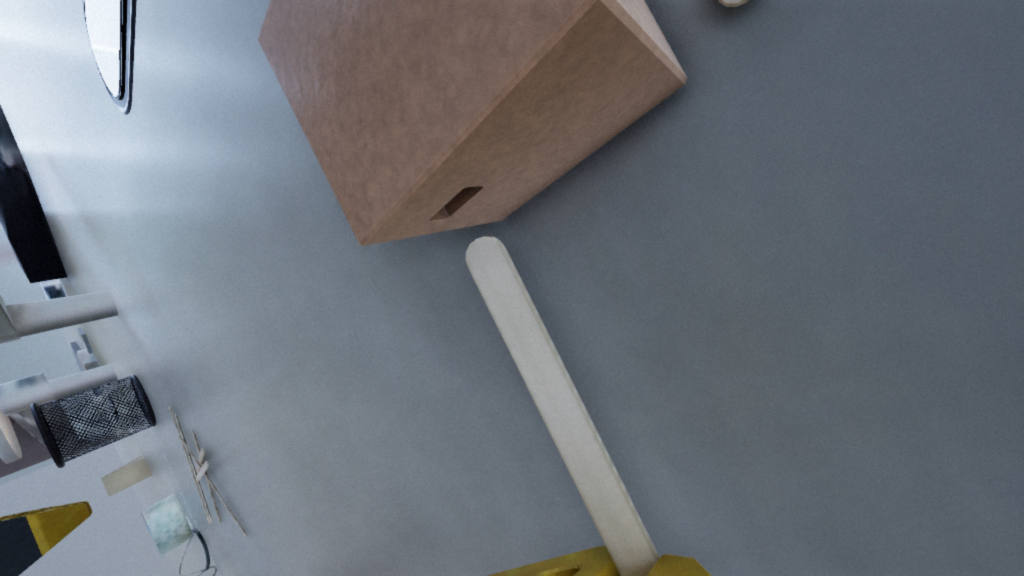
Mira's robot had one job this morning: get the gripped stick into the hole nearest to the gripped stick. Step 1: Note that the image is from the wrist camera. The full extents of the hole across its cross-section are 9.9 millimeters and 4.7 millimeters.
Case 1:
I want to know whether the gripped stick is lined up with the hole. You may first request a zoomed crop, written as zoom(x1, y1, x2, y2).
zoom(270, 60, 610, 400)
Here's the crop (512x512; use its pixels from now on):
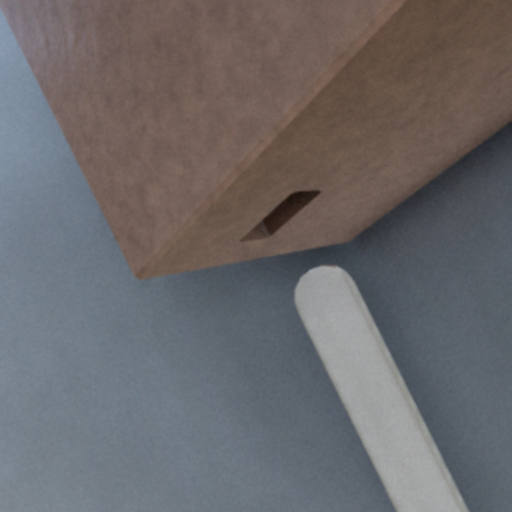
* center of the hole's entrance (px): (279, 216)
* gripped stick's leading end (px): (311, 269)
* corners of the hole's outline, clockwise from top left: (237, 242), (293, 191), (323, 189), (268, 238)
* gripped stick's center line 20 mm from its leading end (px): (403, 453)
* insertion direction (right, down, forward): [-0.46, -0.89, 0.04]
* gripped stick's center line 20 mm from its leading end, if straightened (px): (406, 453)
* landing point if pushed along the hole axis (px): (278, 204)

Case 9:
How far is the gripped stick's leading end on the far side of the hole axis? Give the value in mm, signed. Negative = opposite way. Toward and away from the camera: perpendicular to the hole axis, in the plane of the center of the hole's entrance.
-4

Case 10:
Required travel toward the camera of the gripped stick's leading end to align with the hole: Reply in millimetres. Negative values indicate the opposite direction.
-4

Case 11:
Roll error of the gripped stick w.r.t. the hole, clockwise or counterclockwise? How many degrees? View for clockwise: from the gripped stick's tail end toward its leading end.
clockwise, 16°
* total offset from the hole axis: 4 mm
